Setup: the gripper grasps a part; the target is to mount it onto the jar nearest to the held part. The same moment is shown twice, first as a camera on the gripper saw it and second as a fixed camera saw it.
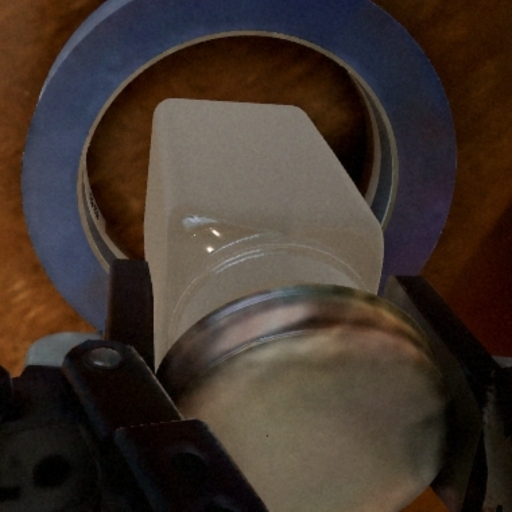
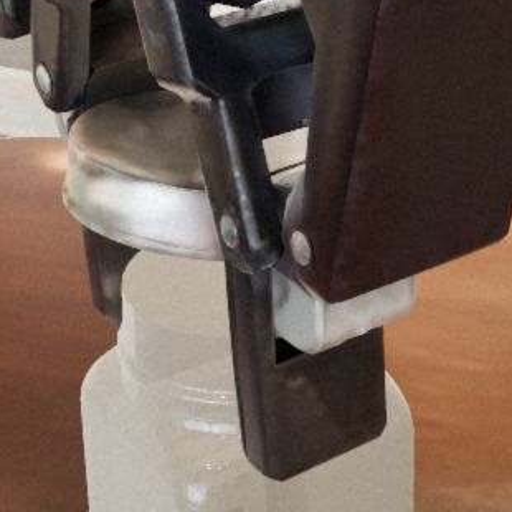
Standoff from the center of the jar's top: 1.5 cm
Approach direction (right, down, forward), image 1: [0.03, -0.41, 0.91]
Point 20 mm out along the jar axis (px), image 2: x=233, y=160
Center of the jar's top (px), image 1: x=282, y=373
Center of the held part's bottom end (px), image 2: x=212, y=202
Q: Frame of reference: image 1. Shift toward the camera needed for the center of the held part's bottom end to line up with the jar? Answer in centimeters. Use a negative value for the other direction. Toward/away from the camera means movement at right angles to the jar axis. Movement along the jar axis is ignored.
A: -0.5
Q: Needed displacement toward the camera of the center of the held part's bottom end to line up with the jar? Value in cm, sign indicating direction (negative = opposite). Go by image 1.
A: -0.5
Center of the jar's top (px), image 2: x=237, y=274
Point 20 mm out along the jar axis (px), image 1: x=303, y=443
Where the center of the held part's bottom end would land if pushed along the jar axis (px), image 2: x=216, y=287
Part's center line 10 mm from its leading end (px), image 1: x=304, y=444
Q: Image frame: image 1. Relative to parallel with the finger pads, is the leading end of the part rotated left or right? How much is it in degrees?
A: Left, 2 deg
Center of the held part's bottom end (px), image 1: x=291, y=398
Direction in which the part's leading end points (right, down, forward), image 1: [0.00, -0.54, 0.84]
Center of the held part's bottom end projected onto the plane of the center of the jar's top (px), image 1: x=277, y=349
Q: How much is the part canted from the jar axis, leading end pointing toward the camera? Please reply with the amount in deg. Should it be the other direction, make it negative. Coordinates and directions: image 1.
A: 9
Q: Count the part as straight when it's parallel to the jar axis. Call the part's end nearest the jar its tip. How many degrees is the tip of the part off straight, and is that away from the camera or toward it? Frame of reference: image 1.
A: 9°, toward the camera
